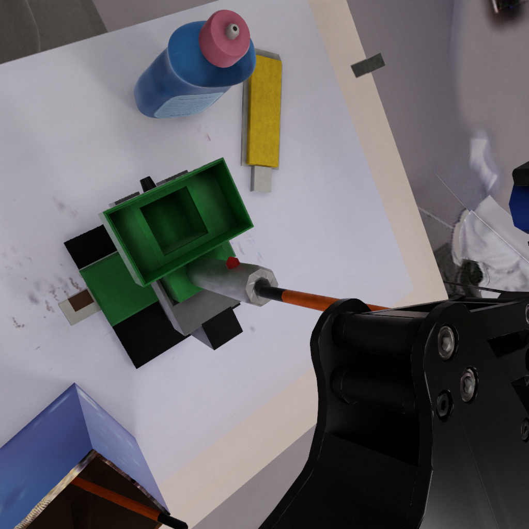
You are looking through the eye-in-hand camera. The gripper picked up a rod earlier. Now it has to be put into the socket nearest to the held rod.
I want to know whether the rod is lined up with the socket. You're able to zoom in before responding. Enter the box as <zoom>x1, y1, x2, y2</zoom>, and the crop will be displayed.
<zoom>210, 240, 310, 340</zoom>
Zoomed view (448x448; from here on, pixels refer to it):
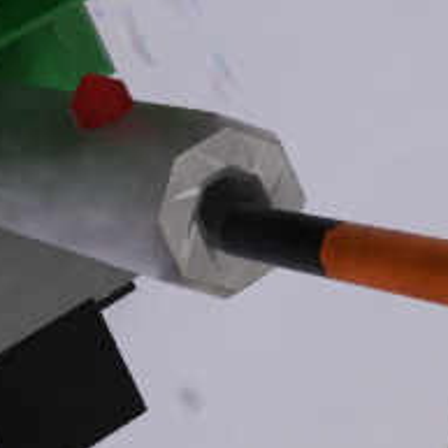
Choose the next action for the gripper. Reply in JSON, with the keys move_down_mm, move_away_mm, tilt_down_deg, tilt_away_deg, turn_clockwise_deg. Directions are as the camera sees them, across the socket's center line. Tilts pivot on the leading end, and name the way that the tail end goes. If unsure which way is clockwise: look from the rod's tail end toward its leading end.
{"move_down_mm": -2.5, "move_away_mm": 2.7, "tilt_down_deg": 1, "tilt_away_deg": -2, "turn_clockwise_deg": 0}
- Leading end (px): (231, 228)
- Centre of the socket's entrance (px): (233, 209)
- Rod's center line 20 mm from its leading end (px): (312, 245)
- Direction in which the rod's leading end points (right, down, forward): [-0.50, -0.05, 0.87]
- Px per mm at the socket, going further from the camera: 6.5
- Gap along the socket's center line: 6 mm
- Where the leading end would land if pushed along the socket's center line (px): (211, 223)
